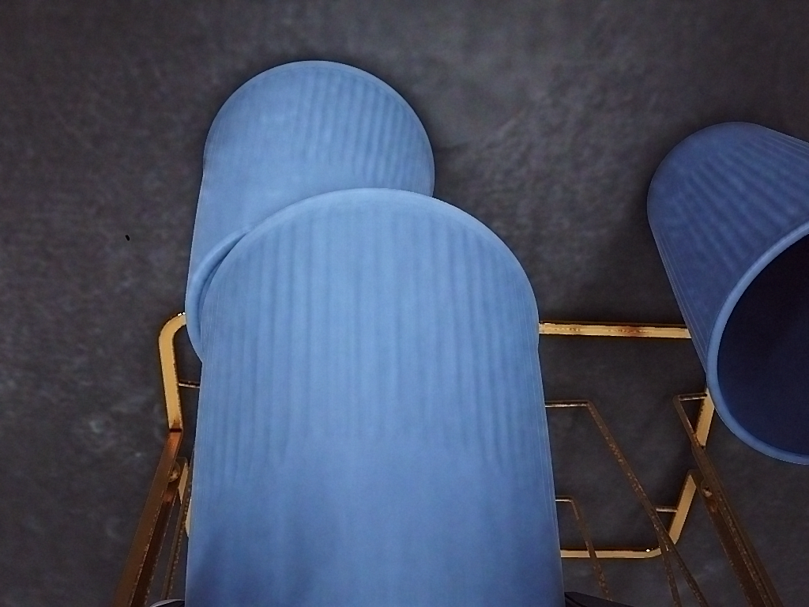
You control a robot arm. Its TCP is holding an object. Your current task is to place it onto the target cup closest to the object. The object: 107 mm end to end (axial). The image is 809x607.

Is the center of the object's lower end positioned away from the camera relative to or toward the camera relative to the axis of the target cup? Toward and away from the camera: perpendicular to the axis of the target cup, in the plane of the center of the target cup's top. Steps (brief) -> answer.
Leading end at x=371, y=341, target cup at x=296, y=323
Gap along the axis ≈ 4.8 mm
Pushed straight on, it lands at x=371, y=332
Its miss has a component of 3.2 px away from the camera
Scale that way ≈ 3.36 px/mm
Offset = 3.2 / 3.36 = 1.0 mm
Answer: Away
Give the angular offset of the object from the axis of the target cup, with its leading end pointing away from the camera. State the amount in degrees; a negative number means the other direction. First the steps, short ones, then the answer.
If it were straight, the object would be seen about 32° from end-on
It's seen about 33° from end-on
Its tail end leans 33 - 32 = 1° away from the camera, so its leading end points toward the camera
Answer: -1
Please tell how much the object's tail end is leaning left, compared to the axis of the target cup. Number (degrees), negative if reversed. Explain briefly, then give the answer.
Leading end at x=371, y=341
50 mm back along its center line: x=374, y=477
If it were straight, that would be at x=370, y=473
The difference has a component of 3.7 px right
At about 4.99 px/mm, that's 3.7 / 4.99 = 0.7 mm
Its tail end leans asin(0.7 / 50) = 1° that way, so its leading end points left
Answer: -1
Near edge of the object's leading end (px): x=388, y=186
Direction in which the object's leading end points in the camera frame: [-0.04, -0.50, 0.86]
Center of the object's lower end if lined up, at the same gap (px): x=294, y=332
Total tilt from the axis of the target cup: 2 deg
